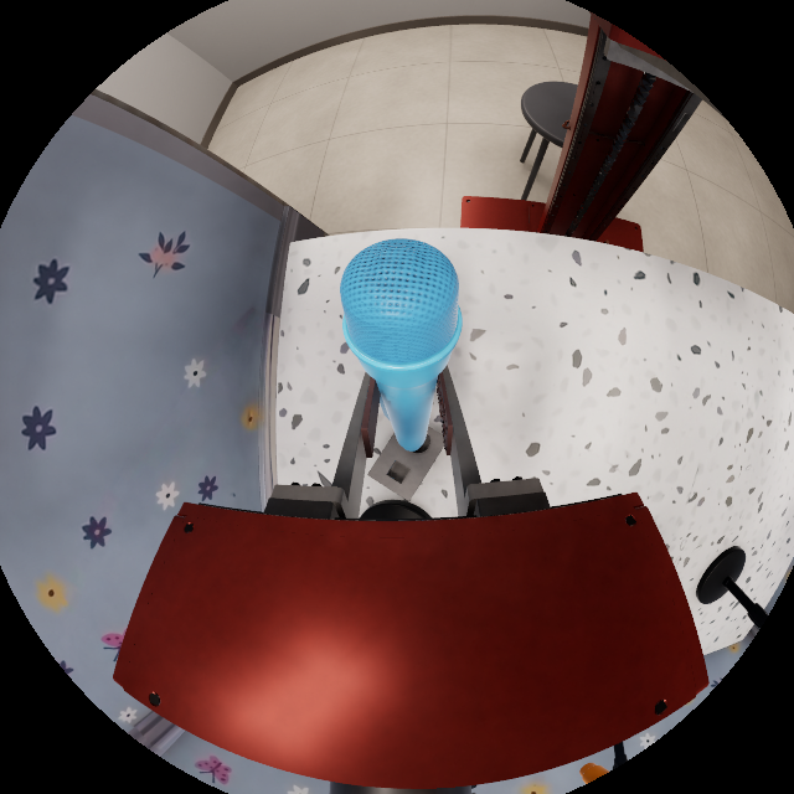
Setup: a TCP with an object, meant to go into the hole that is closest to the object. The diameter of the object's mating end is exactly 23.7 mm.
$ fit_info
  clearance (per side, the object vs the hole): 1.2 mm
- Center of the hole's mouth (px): (418, 440)
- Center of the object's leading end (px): (411, 441)
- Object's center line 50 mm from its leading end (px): (410, 426)
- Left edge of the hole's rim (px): (405, 440)
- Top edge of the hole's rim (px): (417, 428)
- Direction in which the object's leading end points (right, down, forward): [0.07, 0.40, 0.92]
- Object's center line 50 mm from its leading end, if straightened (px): (410, 437)
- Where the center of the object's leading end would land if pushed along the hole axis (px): (411, 441)
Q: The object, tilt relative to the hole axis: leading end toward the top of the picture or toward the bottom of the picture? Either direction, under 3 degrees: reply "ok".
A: Down
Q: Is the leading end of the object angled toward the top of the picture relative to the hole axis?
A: No
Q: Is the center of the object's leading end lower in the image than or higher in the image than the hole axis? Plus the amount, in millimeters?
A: Lower, 0.4 mm
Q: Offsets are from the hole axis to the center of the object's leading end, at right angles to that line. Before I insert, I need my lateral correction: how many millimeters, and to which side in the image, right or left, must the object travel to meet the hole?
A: 6.7 mm, right
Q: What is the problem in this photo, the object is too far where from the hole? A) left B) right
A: A
